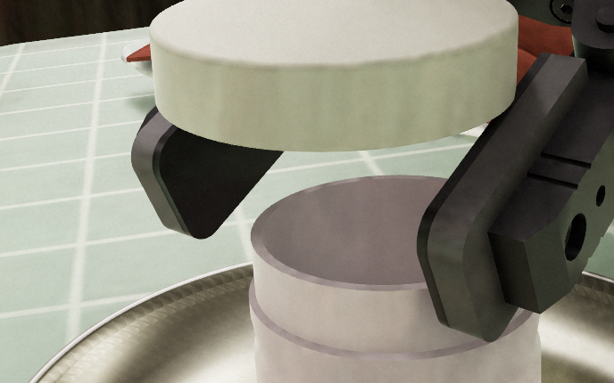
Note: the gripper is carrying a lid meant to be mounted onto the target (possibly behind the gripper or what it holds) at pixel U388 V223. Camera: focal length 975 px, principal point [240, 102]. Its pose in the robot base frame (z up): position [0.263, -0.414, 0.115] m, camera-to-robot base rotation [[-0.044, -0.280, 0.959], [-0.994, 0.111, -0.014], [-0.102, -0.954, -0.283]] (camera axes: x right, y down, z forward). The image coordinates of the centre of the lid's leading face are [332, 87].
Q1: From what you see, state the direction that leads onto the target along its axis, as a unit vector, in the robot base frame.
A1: [0.00, 0.00, -1.00]
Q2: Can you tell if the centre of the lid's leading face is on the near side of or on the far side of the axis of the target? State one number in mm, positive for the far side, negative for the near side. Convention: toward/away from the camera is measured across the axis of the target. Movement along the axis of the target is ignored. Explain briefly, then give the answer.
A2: Lower end at [332, 87], target at [388, 223]
Gap along the axis ≈ 26.0 mm
Pushed straight on, it lands at [345, 246]
Its miss has a component of 20.3 px to the near side
Scale that way ≈ 2.64 px/mm
Offset = 20.3 / 2.64 = 7.7 mm
=> -7.7
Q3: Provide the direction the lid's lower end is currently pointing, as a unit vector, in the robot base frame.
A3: [0.04, 0.04, -1.00]
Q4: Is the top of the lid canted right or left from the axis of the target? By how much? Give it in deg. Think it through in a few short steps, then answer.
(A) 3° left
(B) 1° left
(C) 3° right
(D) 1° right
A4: Lower end at [332, 87]
10 mm back along its center line: [330, 22]
If it were straight, that would be at [327, 21]
The difference has a component of 3.3 px right
At about 6.88 px/mm, that's 3.3 / 6.88 = 0.5 mm
Its top leans asin(0.5 / 10) = 3° that way, so its lower end points left
=> C
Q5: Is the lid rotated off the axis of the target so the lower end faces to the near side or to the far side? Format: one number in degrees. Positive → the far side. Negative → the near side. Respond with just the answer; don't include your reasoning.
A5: 2
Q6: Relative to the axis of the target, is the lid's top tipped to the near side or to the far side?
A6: Near side
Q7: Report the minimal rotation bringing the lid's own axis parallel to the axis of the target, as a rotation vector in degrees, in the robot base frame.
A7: [-3, 2, 0]
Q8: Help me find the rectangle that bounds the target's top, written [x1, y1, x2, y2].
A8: [250, 173, 533, 289]
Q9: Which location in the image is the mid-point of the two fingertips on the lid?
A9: [307, 220]
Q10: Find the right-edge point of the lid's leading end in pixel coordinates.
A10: [513, 82]
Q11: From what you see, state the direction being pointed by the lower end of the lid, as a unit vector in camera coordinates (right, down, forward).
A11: [0.06, 0.95, 0.32]
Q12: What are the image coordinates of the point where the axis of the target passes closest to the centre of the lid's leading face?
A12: [378, 70]
